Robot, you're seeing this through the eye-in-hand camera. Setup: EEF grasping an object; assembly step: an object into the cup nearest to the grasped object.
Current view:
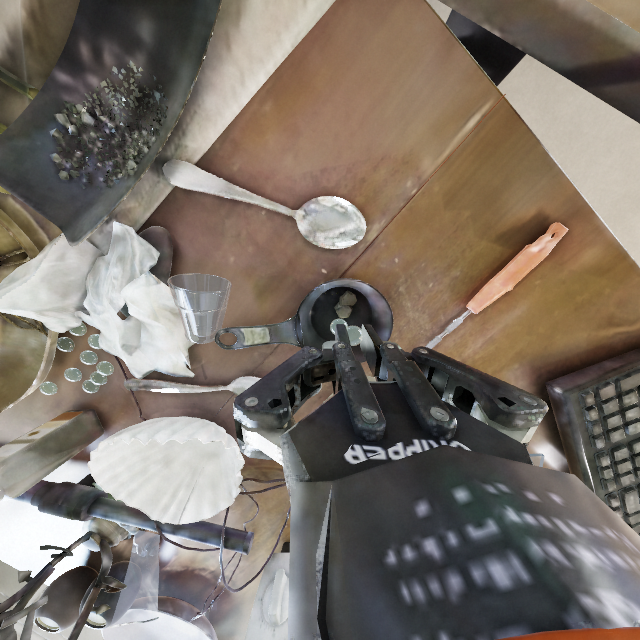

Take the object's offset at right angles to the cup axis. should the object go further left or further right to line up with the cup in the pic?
further left
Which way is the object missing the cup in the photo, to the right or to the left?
It's missing it to the right.
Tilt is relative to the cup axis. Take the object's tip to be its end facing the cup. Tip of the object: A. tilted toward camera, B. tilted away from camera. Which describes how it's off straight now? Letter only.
A
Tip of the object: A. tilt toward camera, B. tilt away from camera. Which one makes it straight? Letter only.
B
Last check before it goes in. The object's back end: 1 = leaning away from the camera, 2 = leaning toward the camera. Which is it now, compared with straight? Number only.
1
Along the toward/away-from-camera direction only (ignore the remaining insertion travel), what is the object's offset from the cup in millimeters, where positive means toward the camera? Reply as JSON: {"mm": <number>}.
{"mm": -4.8}
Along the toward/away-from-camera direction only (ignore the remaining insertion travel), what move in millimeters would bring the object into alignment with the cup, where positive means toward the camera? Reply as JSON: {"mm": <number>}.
{"mm": 4.8}
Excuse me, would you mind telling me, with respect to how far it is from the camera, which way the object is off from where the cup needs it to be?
Too far from the camera
